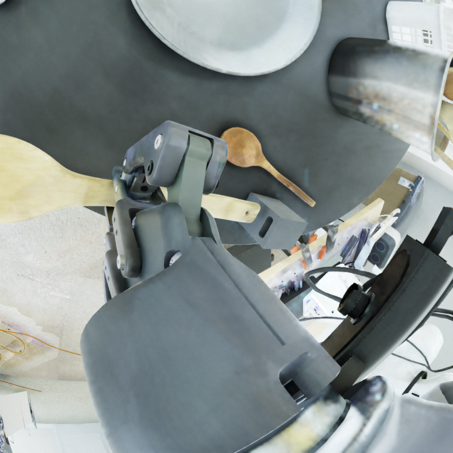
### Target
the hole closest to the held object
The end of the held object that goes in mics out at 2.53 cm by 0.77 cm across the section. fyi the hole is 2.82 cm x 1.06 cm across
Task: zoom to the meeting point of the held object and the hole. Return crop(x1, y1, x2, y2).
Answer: crop(170, 160, 310, 300)
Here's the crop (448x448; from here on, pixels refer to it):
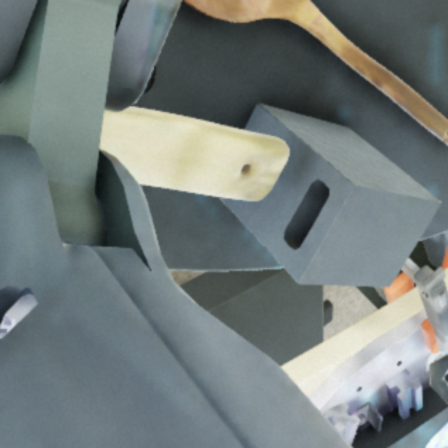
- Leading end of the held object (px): (275, 171)
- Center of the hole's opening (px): (306, 214)
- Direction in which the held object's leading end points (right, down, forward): [0.73, 0.05, 0.68]
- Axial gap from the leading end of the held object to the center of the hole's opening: 15.1 mm
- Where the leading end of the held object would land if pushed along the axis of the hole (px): (304, 176)

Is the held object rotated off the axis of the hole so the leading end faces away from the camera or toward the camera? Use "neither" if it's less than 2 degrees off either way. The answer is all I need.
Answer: Away

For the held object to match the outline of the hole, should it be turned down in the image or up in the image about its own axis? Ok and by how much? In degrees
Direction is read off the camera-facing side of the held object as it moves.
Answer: Up, 1 degree

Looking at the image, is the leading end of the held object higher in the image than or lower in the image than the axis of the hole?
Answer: Higher

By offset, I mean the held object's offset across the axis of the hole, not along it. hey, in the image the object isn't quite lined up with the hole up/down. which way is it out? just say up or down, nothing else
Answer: up

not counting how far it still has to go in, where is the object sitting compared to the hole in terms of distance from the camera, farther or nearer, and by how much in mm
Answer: farther, 4.0 mm

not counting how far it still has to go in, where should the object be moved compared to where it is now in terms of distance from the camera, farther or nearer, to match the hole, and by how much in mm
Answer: nearer, 4.0 mm
